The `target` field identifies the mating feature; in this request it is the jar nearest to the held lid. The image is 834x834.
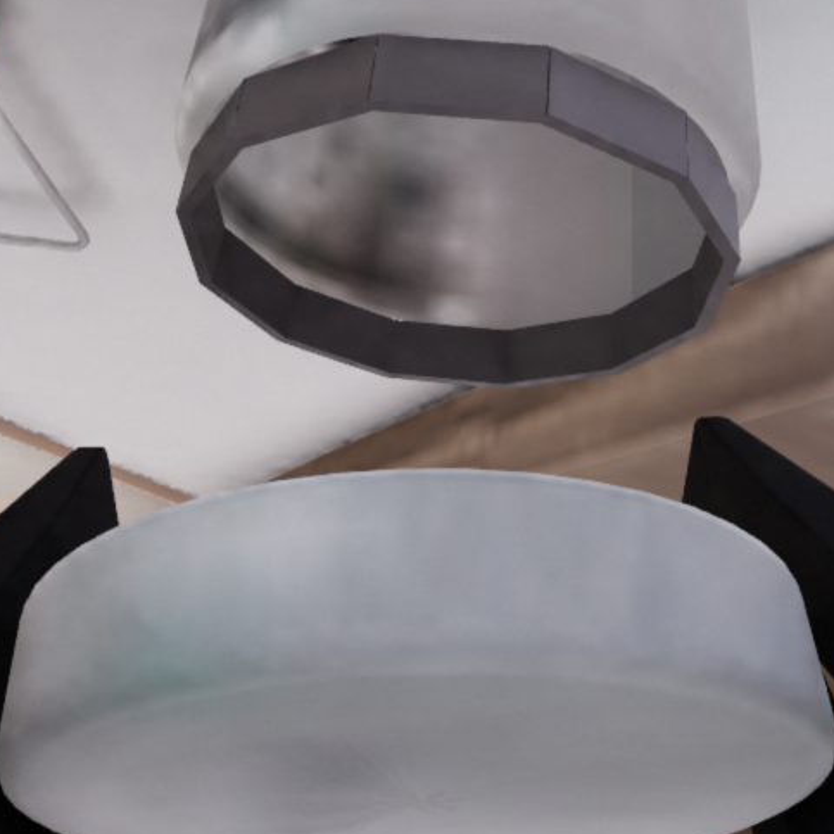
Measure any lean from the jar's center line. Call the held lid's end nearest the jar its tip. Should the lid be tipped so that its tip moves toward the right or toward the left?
Its tip should move toward the right.
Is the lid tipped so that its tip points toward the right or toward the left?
Its tip points toward the left.
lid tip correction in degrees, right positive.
8
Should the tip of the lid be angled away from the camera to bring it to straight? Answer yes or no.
no
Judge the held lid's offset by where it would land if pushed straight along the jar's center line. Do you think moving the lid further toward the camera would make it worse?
Yes
